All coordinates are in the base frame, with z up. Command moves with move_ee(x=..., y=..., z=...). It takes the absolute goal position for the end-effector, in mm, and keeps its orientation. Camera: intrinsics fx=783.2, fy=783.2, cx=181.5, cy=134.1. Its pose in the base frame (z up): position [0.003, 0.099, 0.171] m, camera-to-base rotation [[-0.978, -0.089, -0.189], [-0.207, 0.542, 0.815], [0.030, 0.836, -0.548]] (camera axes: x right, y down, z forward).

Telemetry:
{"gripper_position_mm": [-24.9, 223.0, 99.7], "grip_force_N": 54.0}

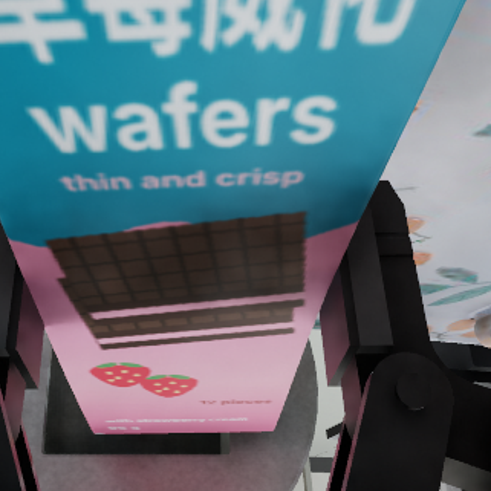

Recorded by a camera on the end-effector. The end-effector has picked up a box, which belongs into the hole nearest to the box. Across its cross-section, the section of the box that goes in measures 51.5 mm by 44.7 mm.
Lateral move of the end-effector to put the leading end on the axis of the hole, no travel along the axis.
move_ee(x=-12.0, y=224.1, z=103.2)
